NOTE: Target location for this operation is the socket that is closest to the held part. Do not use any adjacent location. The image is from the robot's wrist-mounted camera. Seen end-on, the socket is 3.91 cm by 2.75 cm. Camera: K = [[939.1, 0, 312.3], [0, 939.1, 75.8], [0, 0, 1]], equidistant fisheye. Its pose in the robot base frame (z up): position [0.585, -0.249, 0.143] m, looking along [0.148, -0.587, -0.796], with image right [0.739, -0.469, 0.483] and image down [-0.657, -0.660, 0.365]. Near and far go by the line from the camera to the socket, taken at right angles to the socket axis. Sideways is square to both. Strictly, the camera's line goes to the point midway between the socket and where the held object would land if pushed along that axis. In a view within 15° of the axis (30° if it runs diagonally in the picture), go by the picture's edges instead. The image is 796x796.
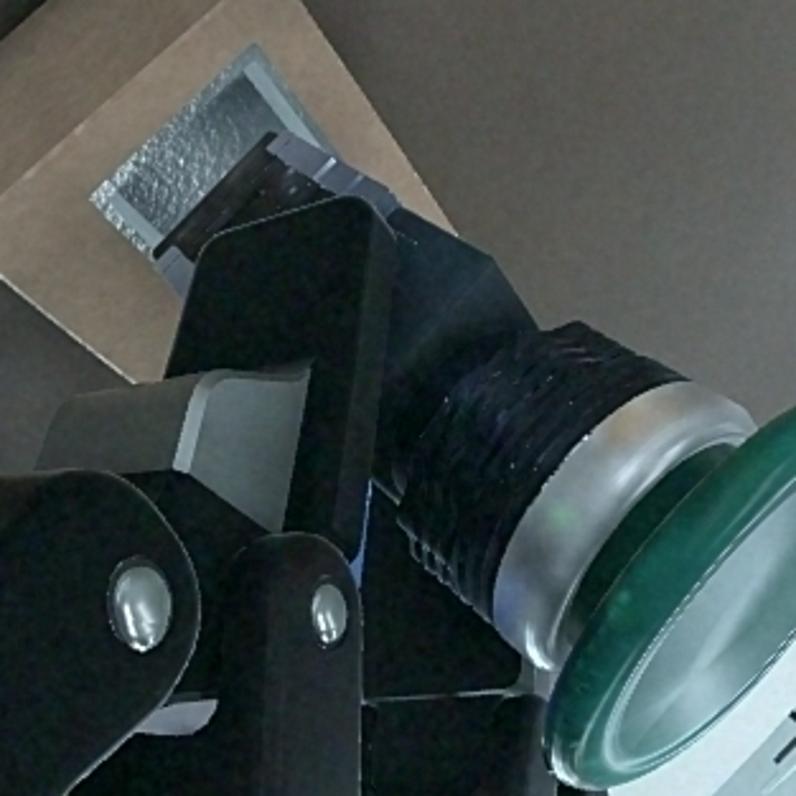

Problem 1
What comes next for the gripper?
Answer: Tilt the held part's rear end 5 degrees to the left and 6 degrees further from the camera, pivoting on its leading end. Move the held part 2.3 mm to the right. Then guide it straight in.

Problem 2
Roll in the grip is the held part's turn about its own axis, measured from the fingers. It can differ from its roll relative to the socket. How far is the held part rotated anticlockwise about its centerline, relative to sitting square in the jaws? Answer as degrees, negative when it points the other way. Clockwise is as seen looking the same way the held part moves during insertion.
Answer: 0

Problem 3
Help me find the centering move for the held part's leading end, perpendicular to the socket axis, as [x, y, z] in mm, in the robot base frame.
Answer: [2.3, 0.7, 0.0]

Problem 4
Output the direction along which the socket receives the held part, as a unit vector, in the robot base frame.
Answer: [0.00, 0.00, -1.00]

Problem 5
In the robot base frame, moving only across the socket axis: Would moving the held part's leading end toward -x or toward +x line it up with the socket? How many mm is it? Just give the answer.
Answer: +x, 2.3 mm

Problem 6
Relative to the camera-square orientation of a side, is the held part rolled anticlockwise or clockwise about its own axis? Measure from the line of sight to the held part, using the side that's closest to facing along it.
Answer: Clockwise
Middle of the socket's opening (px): (252, 212)
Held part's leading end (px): (280, 269)
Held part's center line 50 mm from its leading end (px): (527, 467)
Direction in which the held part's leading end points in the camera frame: [-0.50, -0.23, 0.83]
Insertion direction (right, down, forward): [-0.48, -0.36, 0.80]
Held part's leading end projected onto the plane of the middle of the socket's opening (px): (242, 225)
